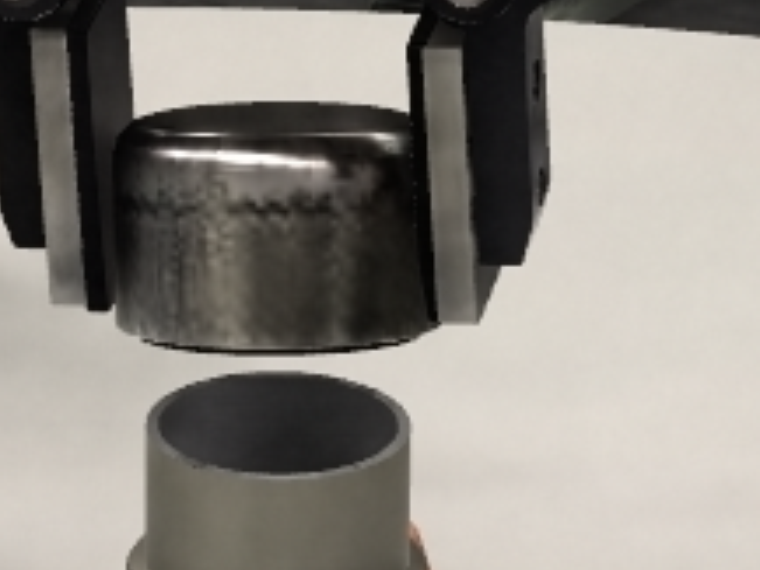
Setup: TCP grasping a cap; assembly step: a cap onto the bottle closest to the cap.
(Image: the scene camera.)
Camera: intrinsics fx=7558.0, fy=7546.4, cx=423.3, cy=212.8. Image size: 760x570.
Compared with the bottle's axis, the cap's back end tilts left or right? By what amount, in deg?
left, 1°

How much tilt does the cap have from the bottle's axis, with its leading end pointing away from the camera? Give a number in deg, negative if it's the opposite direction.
-15

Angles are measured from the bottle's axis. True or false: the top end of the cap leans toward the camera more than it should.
False

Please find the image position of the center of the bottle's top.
(278, 423)

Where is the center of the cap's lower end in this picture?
(279, 334)

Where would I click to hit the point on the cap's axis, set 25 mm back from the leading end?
(277, 127)

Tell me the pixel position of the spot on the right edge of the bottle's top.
(412, 424)

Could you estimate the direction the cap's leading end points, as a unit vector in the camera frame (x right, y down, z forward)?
[0.01, 0.99, 0.13]

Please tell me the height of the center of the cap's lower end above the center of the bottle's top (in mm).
11.7 mm

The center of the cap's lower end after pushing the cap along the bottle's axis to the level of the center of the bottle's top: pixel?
(278, 423)

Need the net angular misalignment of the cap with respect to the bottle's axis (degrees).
15°
